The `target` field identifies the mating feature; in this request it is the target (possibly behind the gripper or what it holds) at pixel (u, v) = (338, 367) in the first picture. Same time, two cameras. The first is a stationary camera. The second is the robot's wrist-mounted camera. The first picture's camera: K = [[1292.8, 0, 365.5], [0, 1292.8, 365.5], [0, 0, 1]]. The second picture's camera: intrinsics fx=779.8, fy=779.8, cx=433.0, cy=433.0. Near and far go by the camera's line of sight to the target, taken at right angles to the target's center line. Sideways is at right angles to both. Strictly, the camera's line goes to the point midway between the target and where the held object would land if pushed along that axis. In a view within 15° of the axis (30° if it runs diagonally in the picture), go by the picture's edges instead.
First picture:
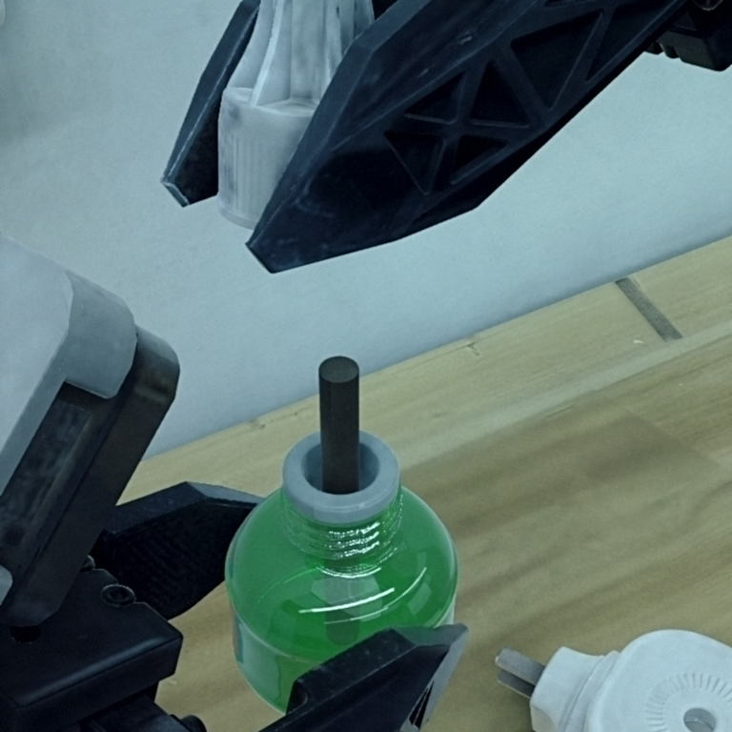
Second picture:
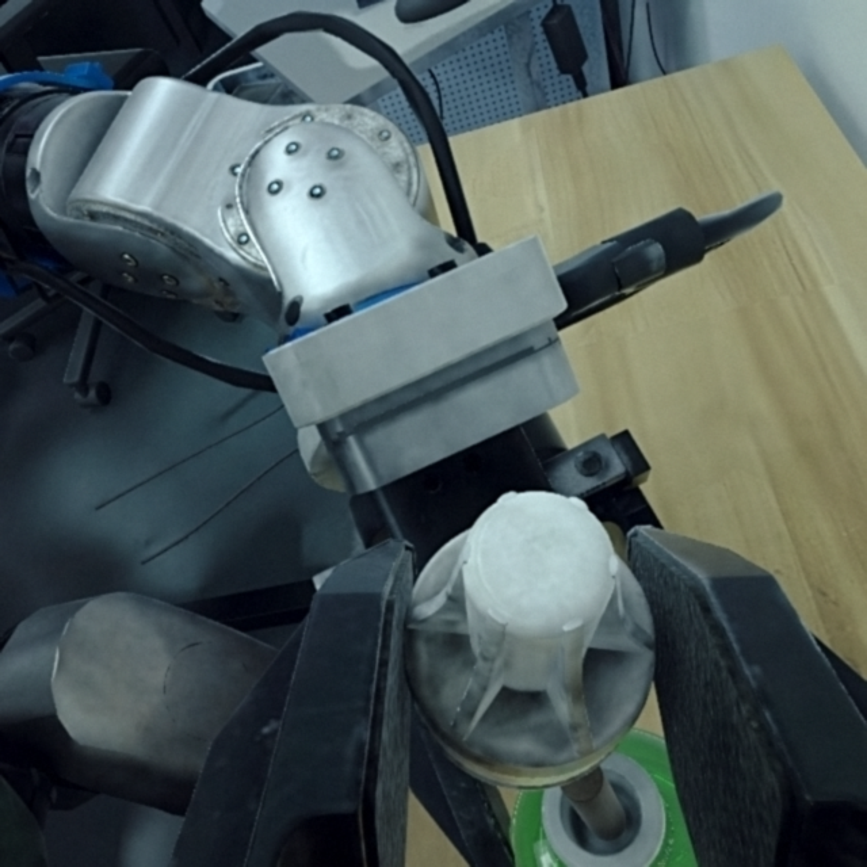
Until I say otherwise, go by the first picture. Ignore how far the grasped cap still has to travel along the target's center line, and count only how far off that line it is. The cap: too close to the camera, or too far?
Too close
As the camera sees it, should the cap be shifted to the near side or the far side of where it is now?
the far side
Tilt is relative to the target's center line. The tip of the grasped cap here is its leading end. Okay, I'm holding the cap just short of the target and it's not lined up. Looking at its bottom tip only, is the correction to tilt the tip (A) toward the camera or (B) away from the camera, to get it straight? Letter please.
B
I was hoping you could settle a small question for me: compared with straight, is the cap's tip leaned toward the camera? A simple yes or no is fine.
Yes
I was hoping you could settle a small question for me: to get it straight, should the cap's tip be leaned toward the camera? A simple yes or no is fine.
No
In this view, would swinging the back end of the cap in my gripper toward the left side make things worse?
No
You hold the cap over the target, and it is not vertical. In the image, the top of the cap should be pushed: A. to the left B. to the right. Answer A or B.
A
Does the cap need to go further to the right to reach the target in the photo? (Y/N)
Y
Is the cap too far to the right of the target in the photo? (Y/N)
N
